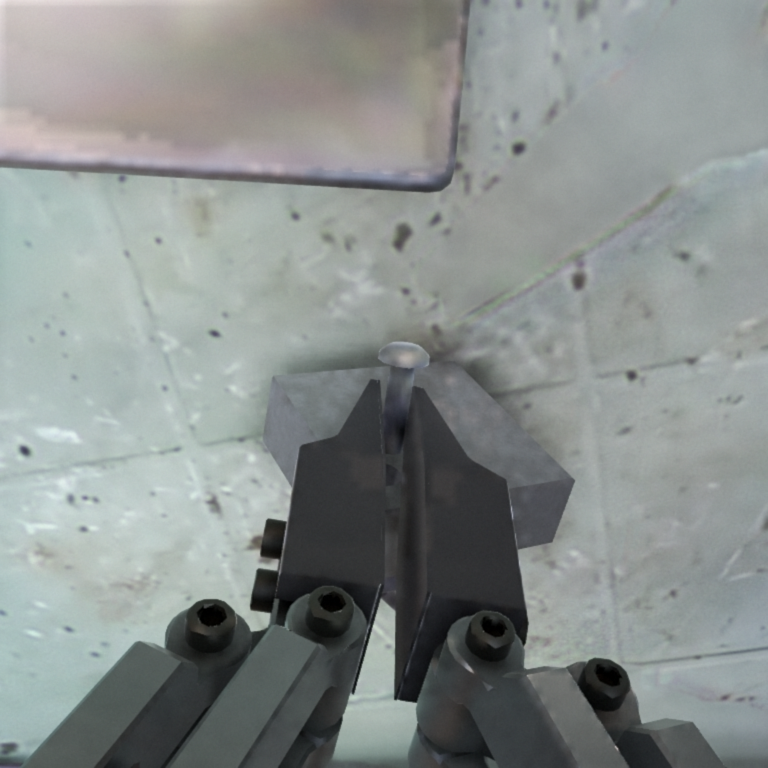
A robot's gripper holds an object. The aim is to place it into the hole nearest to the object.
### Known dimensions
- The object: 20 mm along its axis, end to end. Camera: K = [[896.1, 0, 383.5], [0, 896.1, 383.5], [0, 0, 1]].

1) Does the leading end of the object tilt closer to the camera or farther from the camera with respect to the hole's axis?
Closer
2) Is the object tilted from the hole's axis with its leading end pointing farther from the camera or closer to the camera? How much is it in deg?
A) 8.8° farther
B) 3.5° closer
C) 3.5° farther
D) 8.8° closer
D
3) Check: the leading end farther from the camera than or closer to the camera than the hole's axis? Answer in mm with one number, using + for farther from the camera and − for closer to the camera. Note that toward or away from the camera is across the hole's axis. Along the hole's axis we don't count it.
5.2
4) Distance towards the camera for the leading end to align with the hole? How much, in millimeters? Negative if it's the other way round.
5.2
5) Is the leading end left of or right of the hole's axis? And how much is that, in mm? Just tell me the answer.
0.3 mm right
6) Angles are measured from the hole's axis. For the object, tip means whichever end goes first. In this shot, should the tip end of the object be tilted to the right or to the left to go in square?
It should be tilted to the left.
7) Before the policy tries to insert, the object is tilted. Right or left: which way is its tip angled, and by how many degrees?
Right, 4.4 degrees
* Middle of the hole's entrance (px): (382, 474)
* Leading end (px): (390, 449)
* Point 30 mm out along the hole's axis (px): (417, 327)
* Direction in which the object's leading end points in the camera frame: [-0.13, 0.93, 0.35]
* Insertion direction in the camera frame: [-0.19, 0.85, 0.49]
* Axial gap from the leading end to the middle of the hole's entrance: 2.2 mm
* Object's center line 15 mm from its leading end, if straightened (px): (407, 380)
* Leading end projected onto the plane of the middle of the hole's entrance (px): (388, 459)
